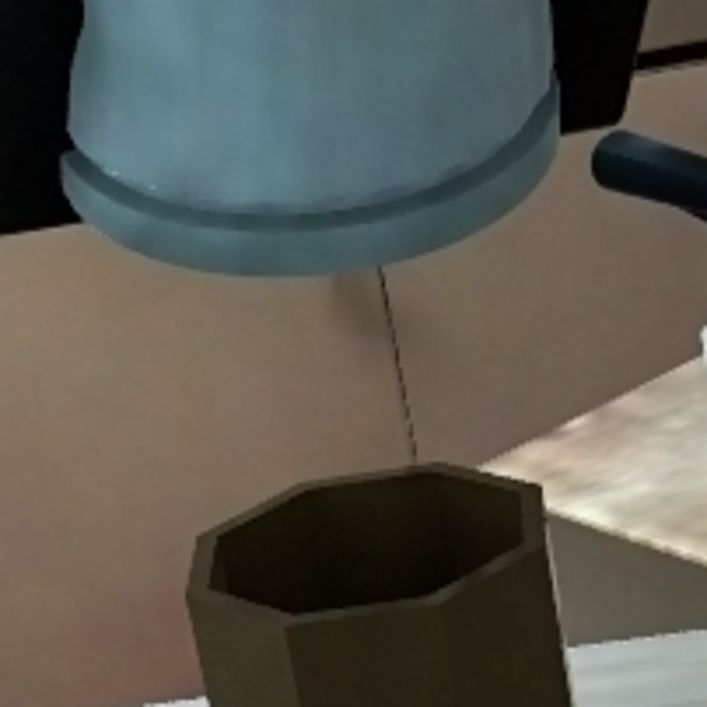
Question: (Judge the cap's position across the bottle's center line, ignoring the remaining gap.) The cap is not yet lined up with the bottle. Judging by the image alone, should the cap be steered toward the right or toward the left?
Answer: Toward the left
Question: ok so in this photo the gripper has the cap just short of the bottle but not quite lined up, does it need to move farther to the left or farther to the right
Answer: farther to the left
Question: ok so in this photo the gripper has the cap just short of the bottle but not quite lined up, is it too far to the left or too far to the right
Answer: too far to the right
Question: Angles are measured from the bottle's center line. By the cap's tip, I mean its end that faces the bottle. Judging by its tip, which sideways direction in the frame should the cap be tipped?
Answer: Right
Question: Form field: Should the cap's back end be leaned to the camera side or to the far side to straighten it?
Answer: The back end should be leaned 14° to the far side.
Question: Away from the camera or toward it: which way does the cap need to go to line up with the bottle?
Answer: away
